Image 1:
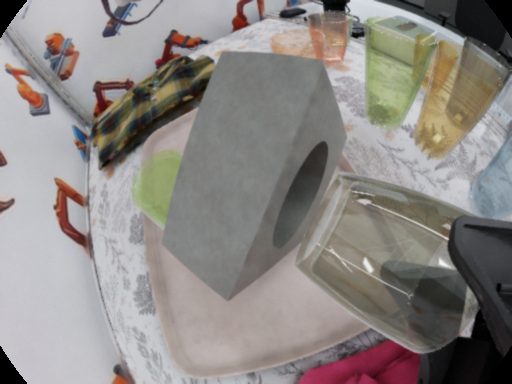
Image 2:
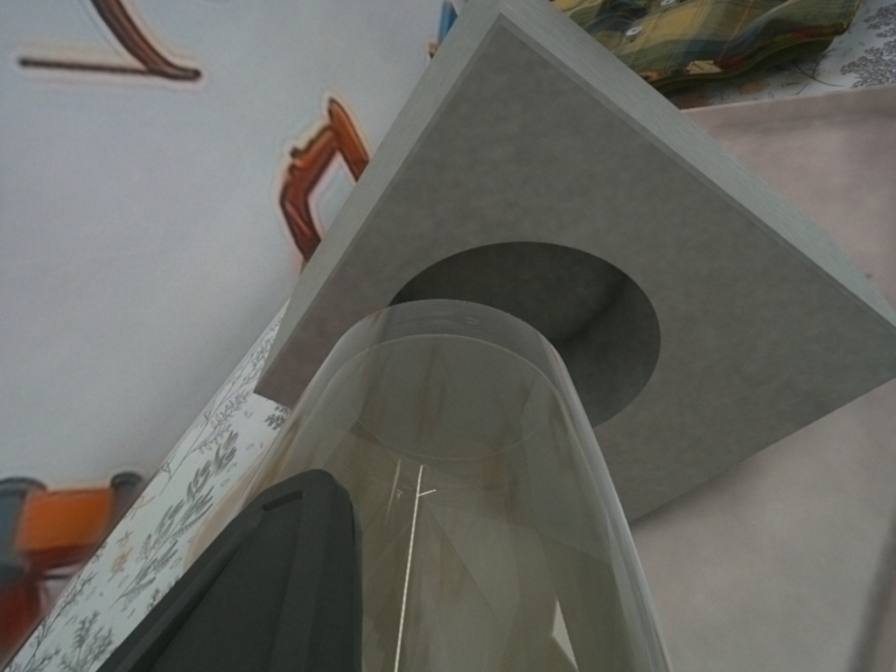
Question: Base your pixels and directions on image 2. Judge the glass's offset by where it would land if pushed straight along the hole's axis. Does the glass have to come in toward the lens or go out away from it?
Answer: out
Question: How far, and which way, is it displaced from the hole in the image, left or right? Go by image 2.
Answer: 16.2 mm left
